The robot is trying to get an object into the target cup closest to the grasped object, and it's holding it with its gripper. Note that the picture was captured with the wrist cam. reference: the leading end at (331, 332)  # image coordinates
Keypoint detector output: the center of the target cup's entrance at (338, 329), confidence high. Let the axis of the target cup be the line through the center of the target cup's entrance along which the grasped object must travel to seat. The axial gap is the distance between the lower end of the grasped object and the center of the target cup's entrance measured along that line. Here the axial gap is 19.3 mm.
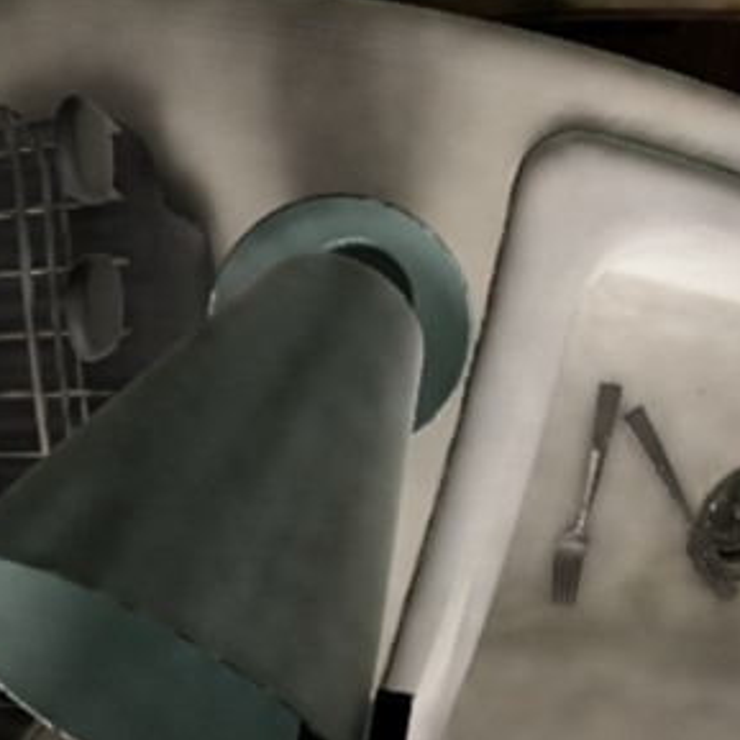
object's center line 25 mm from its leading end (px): (303, 381)
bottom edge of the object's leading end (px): (343, 405)
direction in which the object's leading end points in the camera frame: [0.34, -0.56, 0.75]
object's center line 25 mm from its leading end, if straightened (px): (323, 343)
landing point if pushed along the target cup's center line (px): (336, 325)

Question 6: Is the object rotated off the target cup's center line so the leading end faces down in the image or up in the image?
up

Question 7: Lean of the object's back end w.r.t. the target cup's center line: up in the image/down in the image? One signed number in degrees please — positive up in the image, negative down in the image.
-26

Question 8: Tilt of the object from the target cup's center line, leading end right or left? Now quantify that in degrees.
13° right

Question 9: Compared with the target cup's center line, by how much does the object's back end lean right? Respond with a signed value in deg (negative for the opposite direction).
-13
